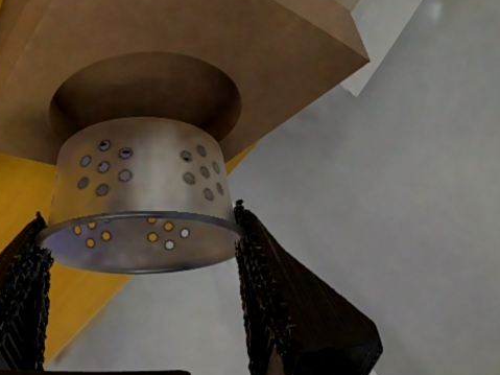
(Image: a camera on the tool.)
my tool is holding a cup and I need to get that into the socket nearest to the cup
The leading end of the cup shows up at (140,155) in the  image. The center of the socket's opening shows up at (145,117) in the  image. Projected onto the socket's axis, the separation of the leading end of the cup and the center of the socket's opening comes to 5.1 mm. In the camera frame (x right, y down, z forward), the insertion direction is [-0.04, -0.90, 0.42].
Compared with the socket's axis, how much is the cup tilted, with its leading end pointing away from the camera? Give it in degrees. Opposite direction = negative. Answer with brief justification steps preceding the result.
If it were straight, the cup would be seen about 59° from end-on
It's seen about 64° from end-on
Its tail end leans 64 - 59 = 5° away from the camera, so its leading end points toward the camera
So: -5

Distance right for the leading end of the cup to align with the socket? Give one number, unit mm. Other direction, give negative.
2.9

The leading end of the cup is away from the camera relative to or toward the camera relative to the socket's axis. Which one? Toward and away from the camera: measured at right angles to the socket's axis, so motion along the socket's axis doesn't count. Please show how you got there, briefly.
Leading end at (140,155), socket at (145,117)
Gap along the axis ≈ 5.1 mm
Pushed straight in, it lands at (139,144)
Its miss has a component of 26.4 px away from the camera
Scale that way ≈ 1.54 px/mm
Offset = 26.4 / 1.54 = 17.1 mm
So: away

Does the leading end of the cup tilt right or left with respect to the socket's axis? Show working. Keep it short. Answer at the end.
Leading end at (140,155)
30 mm back along its center line: (141,234)
If it were straight, that would be at (144,231)
The difference has a component of 2.7 px left
At about 2.91 px/mm, that's 2.7 / 2.91 = 0.9 mm
Its tail end leans asin(0.9 / 30) = 2° that way, so its leading end points right
So: right

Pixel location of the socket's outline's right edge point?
(241,112)

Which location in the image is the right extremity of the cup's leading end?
(220,153)

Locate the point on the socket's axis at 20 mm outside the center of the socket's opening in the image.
(149,167)

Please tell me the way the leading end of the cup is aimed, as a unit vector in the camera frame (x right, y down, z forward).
[-0.02, -0.94, 0.35]

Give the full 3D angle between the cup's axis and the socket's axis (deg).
5
